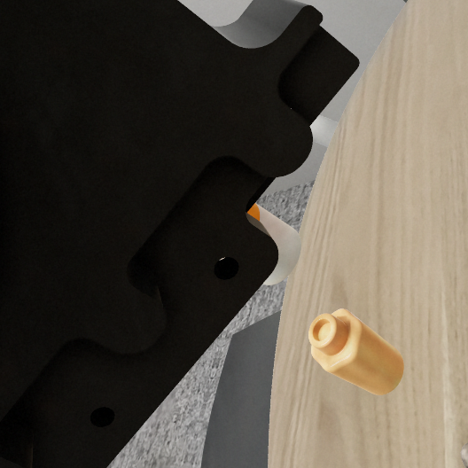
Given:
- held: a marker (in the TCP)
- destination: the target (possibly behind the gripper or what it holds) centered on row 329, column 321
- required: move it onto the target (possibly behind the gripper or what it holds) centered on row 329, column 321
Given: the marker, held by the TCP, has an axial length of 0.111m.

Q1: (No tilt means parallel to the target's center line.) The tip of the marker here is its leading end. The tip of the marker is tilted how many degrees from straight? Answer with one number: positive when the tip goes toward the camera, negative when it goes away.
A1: -3°
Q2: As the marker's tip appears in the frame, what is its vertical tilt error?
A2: Tip tilted up
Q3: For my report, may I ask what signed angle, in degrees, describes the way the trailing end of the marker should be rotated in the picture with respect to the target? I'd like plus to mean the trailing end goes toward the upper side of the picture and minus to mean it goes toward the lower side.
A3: +2°
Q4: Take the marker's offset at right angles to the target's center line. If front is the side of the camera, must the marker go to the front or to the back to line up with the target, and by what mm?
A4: To the back, 4.1 mm.
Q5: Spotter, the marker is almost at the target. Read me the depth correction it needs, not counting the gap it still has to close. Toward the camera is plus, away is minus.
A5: -4.1 mm
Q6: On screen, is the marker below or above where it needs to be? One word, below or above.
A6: above
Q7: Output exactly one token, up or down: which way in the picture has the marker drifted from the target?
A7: up
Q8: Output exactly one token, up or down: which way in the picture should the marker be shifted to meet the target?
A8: down
